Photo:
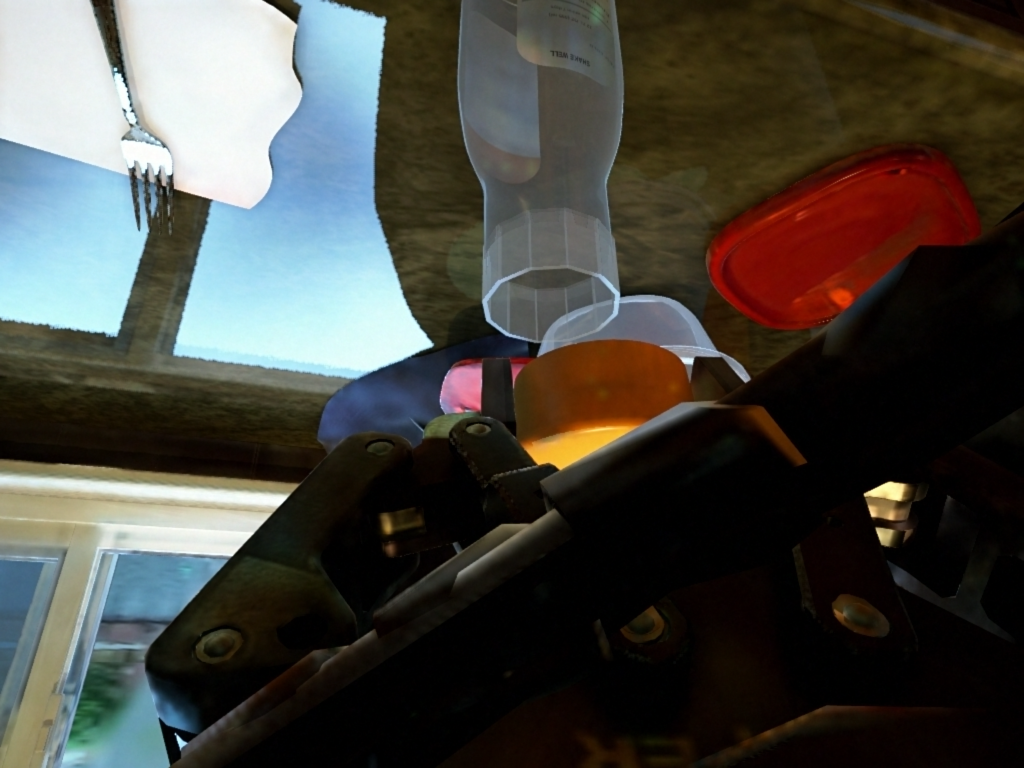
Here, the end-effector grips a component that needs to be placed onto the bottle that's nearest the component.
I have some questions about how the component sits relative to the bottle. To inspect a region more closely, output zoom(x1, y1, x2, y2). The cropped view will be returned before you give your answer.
zoom(420, 200, 820, 600)
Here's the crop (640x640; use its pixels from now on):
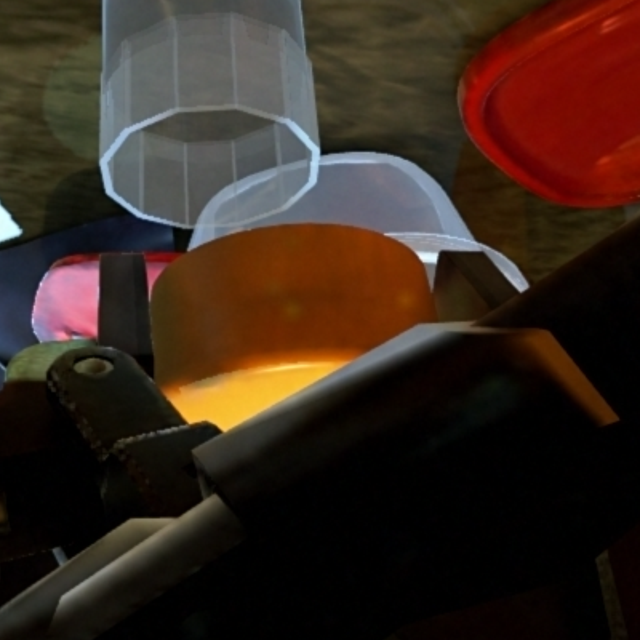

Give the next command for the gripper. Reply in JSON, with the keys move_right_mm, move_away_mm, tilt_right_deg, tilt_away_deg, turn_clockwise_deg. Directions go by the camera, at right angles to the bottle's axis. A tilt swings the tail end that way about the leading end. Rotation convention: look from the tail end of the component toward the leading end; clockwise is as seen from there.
{"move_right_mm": -11.9, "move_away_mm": 6.9, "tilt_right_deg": -1, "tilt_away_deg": 0, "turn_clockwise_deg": 0}

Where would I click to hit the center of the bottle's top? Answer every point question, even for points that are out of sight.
(210, 171)

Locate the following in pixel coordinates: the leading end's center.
(286, 292)

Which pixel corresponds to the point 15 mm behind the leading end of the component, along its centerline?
(295, 377)

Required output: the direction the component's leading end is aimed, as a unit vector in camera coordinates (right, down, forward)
[-0.03, -0.89, 0.45]

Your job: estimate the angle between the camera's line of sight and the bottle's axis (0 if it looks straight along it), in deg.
56°

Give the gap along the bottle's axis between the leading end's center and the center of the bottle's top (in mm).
29.6 mm

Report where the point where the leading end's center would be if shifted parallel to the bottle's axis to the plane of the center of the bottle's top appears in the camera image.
(275, 144)

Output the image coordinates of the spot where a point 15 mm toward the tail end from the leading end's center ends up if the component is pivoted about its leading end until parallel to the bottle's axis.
(293, 376)

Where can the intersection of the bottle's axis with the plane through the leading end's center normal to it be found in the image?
(216, 315)
